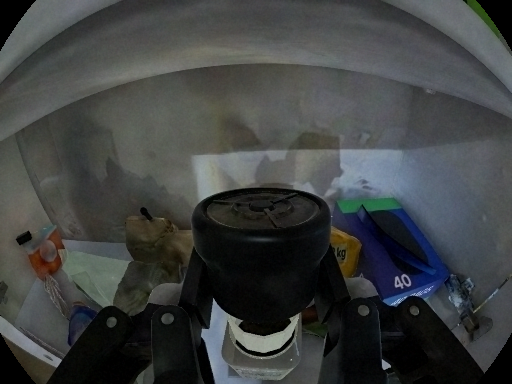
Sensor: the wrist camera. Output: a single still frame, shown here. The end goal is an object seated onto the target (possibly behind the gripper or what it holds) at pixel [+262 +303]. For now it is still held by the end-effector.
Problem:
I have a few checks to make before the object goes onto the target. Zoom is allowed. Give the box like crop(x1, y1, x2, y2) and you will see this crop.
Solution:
crop(140, 134, 390, 384)
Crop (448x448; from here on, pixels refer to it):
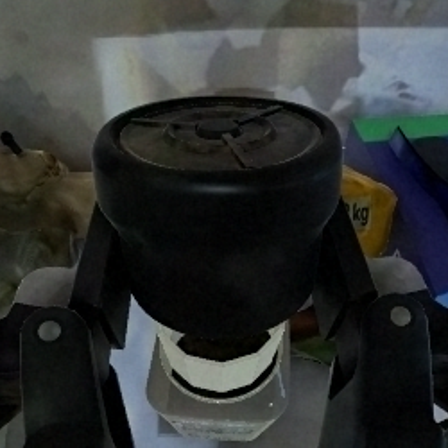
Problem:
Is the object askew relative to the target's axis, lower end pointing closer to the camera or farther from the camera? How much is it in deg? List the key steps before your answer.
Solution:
Lower end at [222, 268]
30 mm back along its center line: [220, 161]
If it were straight, that would be at [222, 186]
The difference has a component of 29.1 px farther from the camera
At about 3.35 px/mm, that's 29.1 / 3.35 = 8.7 mm
Its upper end leans asin(8.7 / 30) = 17° that way, so its lower end points closer to the camera
=> closer, 17 degrees
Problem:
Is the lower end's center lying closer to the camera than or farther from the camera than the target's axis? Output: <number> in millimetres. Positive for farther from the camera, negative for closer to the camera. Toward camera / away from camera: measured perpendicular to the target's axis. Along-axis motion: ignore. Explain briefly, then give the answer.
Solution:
Lower end at [222, 268], target at [220, 302]
Gap along the axis ≈ 21.7 mm
Pushed straight on, it lands at [221, 305]
Its miss has a component of 2.4 px closer to the camera
Scale that way ≈ 2.87 px/mm
Offset = 2.4 / 2.87 = 0.8 mm
=> -0.8
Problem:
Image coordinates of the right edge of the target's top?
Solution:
[288, 300]
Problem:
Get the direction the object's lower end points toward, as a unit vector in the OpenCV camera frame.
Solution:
[0.03, 0.96, 0.26]
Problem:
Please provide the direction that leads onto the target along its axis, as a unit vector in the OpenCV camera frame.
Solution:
[0.03, 0.85, 0.53]
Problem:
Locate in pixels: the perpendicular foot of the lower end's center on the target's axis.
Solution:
[220, 265]
